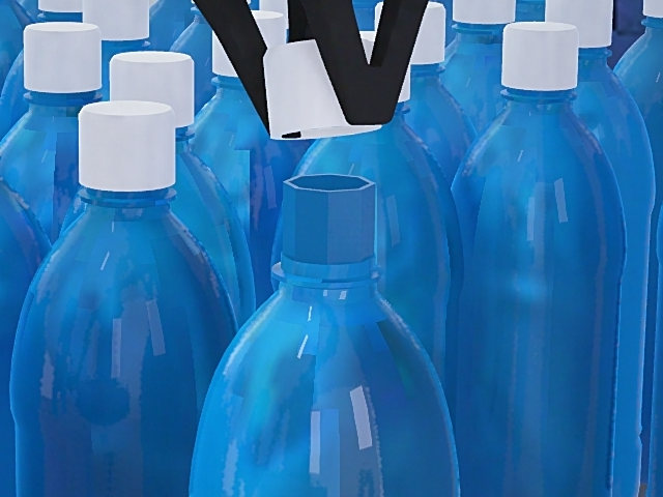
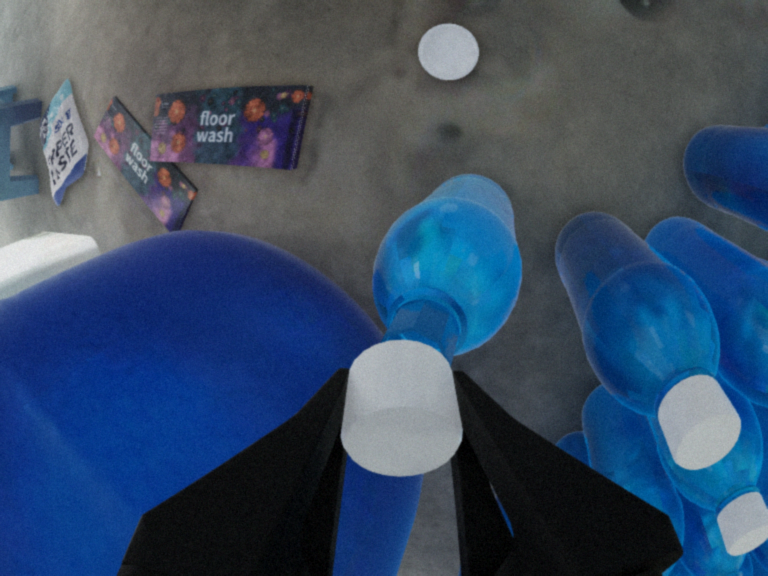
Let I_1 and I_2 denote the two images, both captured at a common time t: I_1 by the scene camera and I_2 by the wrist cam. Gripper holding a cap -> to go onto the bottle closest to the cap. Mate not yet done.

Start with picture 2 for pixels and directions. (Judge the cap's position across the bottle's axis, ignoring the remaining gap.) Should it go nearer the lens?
No
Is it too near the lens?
Yes
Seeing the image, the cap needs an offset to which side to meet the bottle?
The right
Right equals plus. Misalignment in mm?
-1 mm
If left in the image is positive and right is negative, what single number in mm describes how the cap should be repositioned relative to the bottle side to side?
-1 mm
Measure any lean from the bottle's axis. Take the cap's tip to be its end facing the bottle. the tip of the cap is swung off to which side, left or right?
left
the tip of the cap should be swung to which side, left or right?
right
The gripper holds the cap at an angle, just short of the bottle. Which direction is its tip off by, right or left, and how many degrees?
Left, 17 degrees
